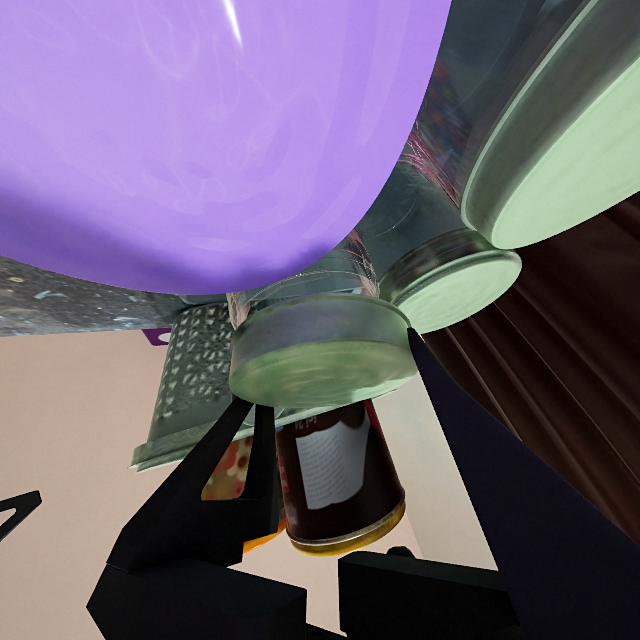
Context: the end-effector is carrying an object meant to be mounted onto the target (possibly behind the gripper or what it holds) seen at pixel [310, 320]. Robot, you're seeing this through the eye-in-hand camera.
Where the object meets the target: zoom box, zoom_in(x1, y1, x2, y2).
zoom_in(210, 160, 540, 490)
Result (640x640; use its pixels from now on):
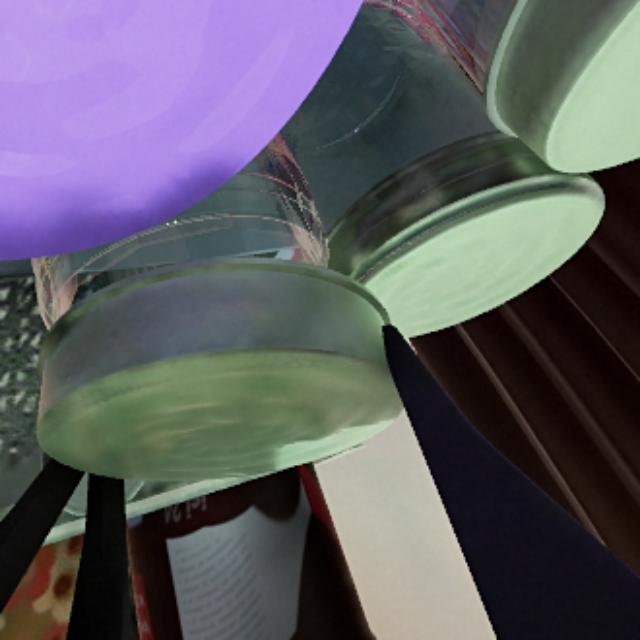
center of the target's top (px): [195, 310]
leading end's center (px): [218, 373]
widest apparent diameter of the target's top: 292 px
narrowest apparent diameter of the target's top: 131 px
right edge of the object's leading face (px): [385, 349]
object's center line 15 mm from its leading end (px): [224, 423]
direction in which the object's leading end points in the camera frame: [-0.10, -0.80, 0.59]
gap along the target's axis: 2.22 cm
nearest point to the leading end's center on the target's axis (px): [213, 375]
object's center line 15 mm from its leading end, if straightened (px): [232, 424]
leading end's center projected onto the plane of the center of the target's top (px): [200, 308]
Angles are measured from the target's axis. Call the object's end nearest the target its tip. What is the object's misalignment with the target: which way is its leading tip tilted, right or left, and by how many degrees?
Right, 8 degrees
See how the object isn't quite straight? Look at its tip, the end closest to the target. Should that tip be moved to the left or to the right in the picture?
Left
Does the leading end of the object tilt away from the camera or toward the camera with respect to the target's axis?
away
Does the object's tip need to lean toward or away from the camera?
It needs to lean toward the camera.
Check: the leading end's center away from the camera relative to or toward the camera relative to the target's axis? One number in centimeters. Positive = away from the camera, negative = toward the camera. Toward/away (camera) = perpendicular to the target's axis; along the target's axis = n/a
-0.05
